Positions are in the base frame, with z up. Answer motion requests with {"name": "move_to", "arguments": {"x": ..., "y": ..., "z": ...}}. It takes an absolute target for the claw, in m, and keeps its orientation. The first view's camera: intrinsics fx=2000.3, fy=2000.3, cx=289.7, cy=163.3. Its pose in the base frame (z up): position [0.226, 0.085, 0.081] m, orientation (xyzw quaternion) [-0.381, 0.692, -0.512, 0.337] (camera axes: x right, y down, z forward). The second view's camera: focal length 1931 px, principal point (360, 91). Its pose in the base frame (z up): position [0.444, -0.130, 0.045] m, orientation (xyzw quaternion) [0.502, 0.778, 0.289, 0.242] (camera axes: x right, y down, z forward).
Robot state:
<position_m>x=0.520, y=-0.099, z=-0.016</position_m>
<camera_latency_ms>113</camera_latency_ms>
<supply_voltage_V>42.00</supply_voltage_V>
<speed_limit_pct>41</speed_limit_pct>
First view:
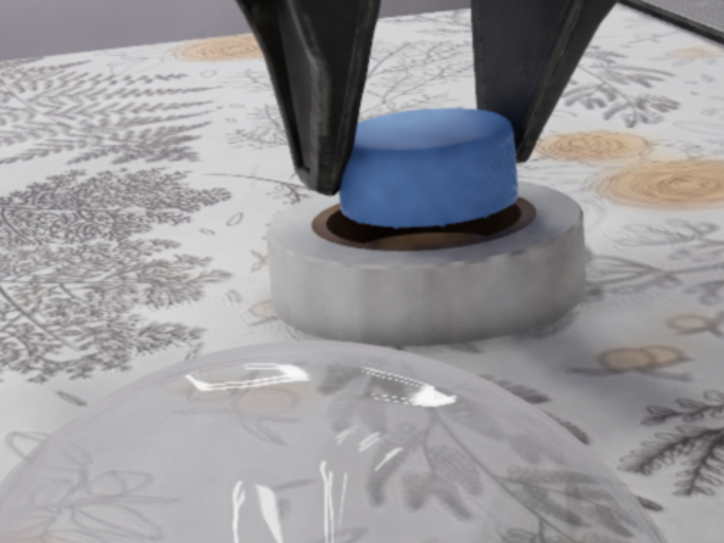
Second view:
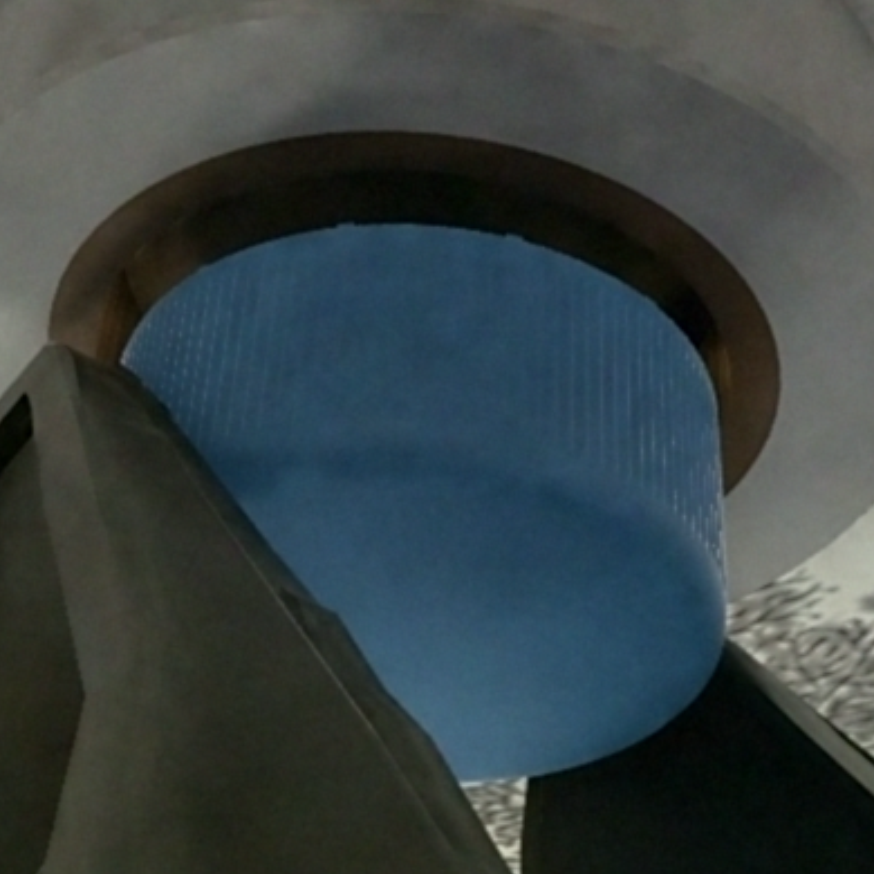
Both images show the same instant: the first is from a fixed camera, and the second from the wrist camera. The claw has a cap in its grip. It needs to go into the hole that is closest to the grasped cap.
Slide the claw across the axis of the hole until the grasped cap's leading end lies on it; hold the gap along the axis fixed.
{"name": "move_to", "arguments": {"x": 0.522, "y": -0.099, "z": -0.016}}
